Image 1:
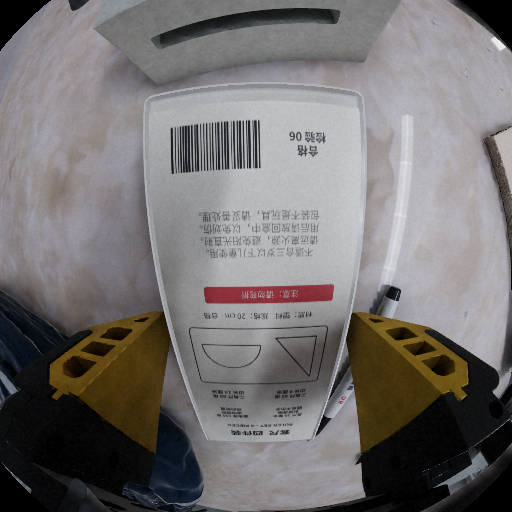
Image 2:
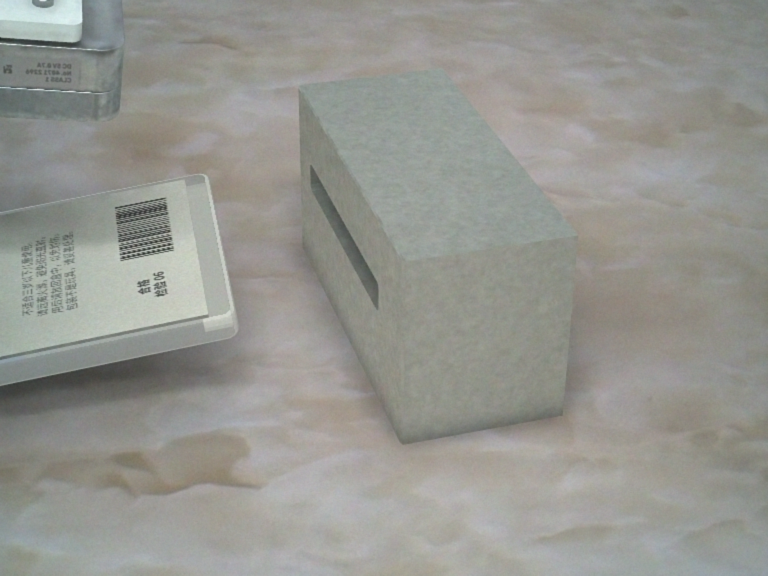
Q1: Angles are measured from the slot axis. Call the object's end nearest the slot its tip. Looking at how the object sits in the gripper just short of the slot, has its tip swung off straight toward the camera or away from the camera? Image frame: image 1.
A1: Its tip has swung 8° toward the camera.
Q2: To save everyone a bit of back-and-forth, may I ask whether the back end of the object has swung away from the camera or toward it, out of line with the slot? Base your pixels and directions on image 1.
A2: Away
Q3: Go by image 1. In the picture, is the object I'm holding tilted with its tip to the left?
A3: No
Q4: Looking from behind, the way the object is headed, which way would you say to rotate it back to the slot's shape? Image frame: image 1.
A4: Counterclockwise.
